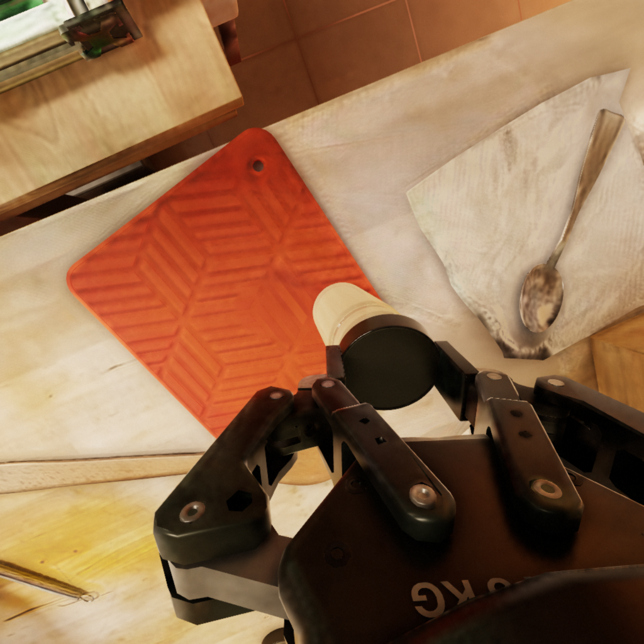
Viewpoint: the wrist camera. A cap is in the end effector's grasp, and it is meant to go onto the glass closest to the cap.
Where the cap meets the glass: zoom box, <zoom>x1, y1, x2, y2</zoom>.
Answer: <zoom>270, 250, 440, 420</zoom>
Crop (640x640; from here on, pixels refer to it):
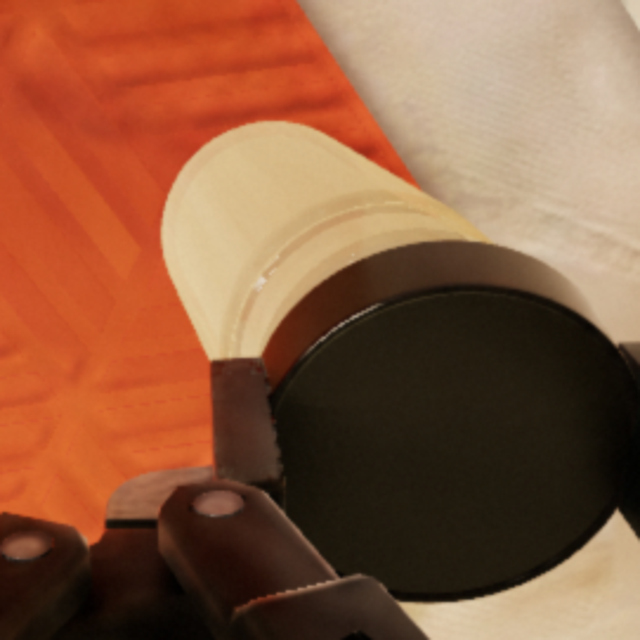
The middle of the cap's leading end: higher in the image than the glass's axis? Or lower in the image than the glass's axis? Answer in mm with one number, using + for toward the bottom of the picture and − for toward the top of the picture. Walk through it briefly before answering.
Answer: Leading end at [431, 403], glass at [408, 383]
Gap along the axis ≈ 7.6 mm
Pushed straight on, it lands at [414, 384]
Its miss has a component of 1.4 px toward the bottom of the picture
Scale that way ≈ 6.75 px/mm
Offset = 1.4 / 6.75 = 0.2 mm
Answer: +0.2
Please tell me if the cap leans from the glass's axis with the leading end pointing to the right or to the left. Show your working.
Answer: Leading end at [431, 403]
10 mm back along its center line: [446, 447]
If it were straight, that would be at [456, 431]
The difference has a component of 8.5 px to the left
At about 7.56 px/mm, that's 8.5 / 7.56 = 1.1 mm
Its back end leans asin(1.1 / 10) = 6° that way, so its leading end points to the right
Answer: Right
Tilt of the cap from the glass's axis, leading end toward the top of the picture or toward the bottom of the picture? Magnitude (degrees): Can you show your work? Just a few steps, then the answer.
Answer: Leading end at [431, 403]
10 mm back along its center line: [446, 447]
If it were straight, that would be at [456, 431]
The difference has a component of 16.8 px toward the bottom of the picture
At about 7.37 px/mm, that's 16.8 / 7.37 = 2.3 mm
Its back end leans asin(2.3 / 10) = 13° that way, so its leading end points toward the top of the picture
Answer: 13° up
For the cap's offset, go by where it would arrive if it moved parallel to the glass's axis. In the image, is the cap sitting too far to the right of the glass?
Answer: Yes
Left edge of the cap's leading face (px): [249, 401]
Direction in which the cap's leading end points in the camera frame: [-0.02, -0.46, 0.89]
